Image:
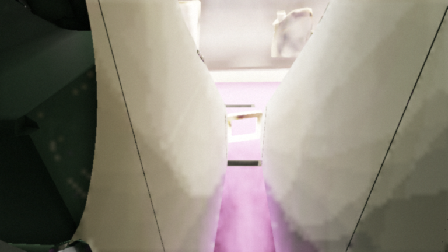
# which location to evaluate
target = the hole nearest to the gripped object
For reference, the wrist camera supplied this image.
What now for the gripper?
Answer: Tilt the gripped object's tail end 12° away from the viewer, pivoting on its leading end. Turn it 11° clockwise, as seen from its tail end. Move the gripped object 1.6 mm to the left and 5.6 mm toward the viewer. Then slide it straight in.
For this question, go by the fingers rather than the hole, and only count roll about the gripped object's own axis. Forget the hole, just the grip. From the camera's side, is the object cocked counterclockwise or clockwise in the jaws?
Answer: counterclockwise
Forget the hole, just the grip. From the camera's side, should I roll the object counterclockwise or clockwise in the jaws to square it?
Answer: clockwise
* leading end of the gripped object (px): x=243, y=139
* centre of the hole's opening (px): x=239, y=163
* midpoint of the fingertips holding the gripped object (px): x=243, y=109
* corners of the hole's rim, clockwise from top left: x=220, y=160, x=258, y=160, x=258, y=165, x=219, y=165
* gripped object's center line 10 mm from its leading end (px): x=244, y=120
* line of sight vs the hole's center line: 52°
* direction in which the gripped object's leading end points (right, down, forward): [0.03, 0.74, 0.67]
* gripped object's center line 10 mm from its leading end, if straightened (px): x=244, y=117
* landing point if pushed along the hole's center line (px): x=243, y=154
